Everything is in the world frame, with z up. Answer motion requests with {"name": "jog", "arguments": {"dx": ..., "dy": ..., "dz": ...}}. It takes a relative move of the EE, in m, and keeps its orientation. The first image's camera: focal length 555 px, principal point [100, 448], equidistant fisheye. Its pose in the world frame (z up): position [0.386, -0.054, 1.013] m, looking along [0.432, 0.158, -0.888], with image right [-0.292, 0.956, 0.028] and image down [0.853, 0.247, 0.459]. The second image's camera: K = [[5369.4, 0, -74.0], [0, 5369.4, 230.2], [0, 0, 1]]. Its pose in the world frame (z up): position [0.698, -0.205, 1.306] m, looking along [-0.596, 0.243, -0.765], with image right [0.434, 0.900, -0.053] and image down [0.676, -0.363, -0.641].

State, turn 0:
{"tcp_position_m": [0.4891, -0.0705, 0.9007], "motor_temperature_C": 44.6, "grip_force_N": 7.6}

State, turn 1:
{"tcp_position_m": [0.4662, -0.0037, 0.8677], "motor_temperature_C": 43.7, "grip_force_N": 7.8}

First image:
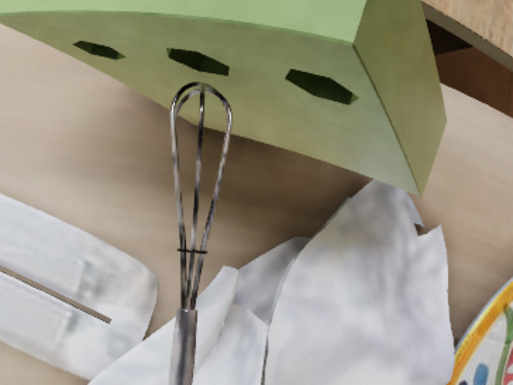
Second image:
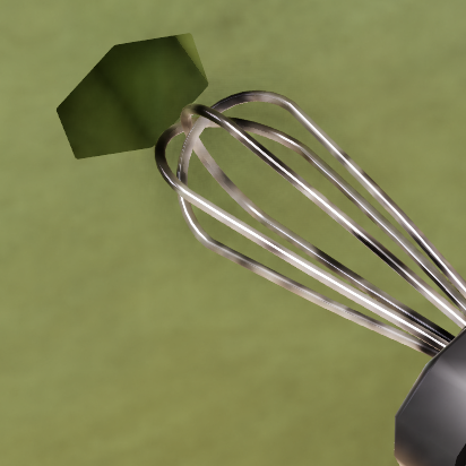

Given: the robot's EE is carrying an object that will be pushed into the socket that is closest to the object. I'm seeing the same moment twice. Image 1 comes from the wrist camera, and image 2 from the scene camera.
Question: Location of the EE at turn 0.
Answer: [0.4891, -0.0705, 0.9007]

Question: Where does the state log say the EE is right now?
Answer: [0.4662, -0.0037, 0.8677]

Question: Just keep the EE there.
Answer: {"name": "jog", "arguments": {"dx": 0.0000, "dy": 0.0000, "dz": 0.0000}}

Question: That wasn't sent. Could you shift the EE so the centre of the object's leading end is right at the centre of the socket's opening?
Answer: {"name": "jog", "arguments": {"dx": -0.0049, "dy": -0.0033, "dz": 0.0012}}
